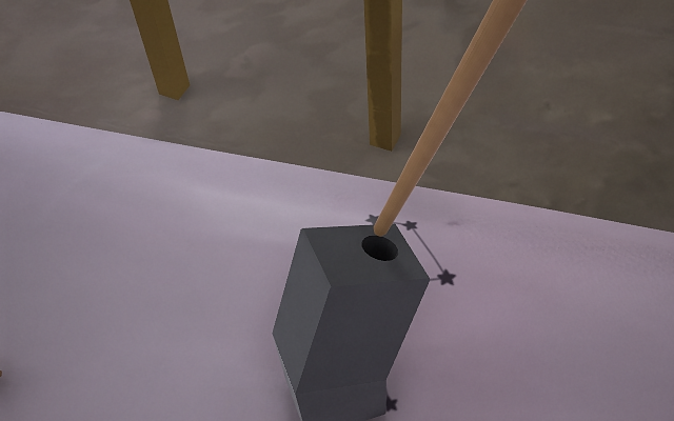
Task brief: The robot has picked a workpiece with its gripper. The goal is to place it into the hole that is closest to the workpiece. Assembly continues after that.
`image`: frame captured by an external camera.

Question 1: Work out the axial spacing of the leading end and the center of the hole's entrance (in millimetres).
1.8 mm

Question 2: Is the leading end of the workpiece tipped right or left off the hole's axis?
Left

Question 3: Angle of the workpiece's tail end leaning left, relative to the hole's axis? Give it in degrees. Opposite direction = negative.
-7

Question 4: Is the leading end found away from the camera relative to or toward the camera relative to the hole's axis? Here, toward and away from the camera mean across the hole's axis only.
Away

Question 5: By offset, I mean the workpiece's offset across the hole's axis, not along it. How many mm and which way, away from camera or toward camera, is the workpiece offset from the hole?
4.0 mm away from the camera.

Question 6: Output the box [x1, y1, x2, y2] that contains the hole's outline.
[361, 235, 398, 261]

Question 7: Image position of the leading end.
(378, 232)

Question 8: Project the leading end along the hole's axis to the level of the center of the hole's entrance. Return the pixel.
(376, 237)

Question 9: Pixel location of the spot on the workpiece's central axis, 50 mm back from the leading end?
(458, 90)

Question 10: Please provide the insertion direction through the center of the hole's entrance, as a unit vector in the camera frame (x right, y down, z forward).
[-0.24, 0.78, 0.58]

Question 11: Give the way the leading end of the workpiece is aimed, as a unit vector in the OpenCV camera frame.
[-0.32, 0.66, 0.68]

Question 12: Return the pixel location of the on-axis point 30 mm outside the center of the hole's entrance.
(413, 156)

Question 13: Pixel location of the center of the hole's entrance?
(380, 247)

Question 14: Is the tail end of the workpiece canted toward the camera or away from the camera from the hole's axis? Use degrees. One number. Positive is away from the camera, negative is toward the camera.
-7

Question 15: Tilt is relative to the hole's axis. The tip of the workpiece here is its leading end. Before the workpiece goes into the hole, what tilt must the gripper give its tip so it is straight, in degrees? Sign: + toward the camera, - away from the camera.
+7°
